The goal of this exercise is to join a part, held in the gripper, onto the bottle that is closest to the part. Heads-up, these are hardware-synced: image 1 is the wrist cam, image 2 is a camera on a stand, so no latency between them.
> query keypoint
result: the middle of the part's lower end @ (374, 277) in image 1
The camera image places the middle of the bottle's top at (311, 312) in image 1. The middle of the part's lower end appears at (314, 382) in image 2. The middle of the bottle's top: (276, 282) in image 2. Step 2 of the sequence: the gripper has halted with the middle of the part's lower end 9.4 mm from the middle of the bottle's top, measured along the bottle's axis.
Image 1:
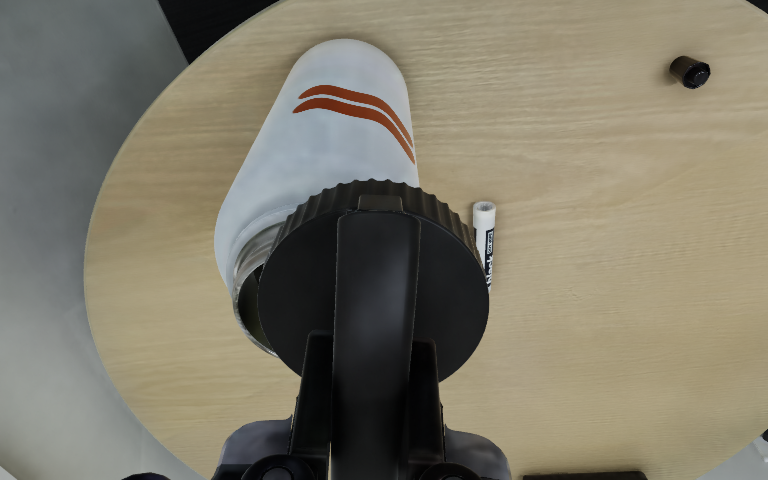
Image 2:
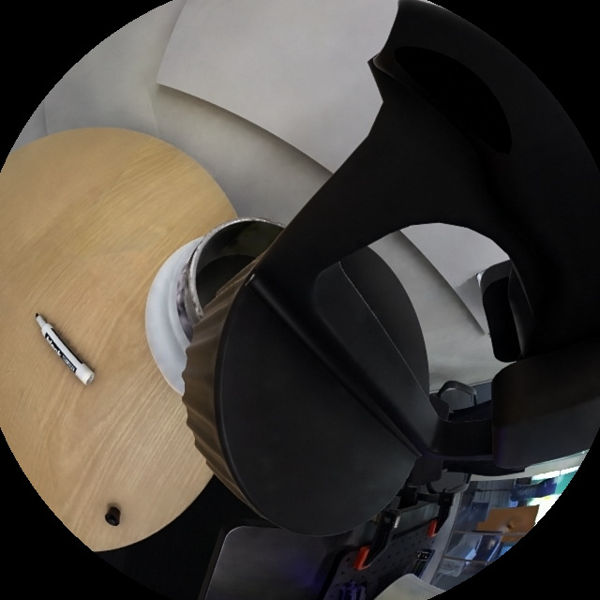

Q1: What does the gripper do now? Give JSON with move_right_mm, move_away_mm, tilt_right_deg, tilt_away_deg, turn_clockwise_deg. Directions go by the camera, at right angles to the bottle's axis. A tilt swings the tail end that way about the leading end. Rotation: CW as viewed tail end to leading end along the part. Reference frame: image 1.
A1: {"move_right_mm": -20.7, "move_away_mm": 26.9, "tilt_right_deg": 2, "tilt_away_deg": 8, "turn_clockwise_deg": 0}
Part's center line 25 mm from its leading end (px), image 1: (372, 322)
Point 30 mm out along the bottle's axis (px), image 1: (300, 376)
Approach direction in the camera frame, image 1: [0.00, -0.56, 0.83]
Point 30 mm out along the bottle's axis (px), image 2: (332, 231)
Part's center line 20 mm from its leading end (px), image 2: (377, 380)
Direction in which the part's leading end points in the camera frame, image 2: [-0.63, 0.27, 0.73]
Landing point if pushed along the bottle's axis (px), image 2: (295, 384)
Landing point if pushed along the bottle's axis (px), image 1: (375, 260)
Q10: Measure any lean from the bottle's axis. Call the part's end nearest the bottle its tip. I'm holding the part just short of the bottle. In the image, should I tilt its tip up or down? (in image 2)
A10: Down
